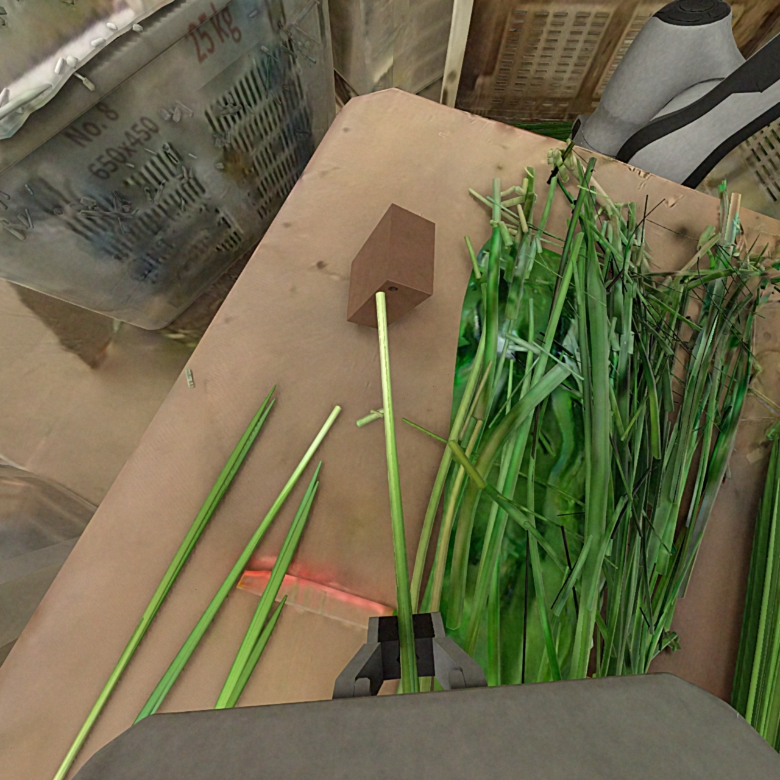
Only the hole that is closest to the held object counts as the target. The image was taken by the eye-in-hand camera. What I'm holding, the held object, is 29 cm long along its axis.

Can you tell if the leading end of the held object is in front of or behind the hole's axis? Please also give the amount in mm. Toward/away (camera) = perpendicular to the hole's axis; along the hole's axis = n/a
5.1 mm in front
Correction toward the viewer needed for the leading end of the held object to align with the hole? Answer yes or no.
no
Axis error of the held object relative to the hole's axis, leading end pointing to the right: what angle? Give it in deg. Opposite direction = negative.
-8
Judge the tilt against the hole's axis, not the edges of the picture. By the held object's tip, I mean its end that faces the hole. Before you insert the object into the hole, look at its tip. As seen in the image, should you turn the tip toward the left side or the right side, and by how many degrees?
The right side, 8 degrees
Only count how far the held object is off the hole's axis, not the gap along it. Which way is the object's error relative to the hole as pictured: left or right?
Left
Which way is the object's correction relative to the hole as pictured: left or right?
Right
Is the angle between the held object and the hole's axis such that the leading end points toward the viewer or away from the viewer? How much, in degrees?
6 degrees toward
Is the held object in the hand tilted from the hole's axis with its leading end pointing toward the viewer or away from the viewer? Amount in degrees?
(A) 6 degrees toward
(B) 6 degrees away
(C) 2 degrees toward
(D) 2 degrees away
A
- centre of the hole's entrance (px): (392, 288)
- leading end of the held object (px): (380, 291)
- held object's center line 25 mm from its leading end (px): (383, 337)
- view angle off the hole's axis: 61 degrees
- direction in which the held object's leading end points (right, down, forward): [-0.07, -1.00, 0.07]
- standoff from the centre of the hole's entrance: 5.1 mm
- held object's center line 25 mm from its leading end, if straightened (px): (377, 335)
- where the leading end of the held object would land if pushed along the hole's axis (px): (380, 283)
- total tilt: 10 degrees
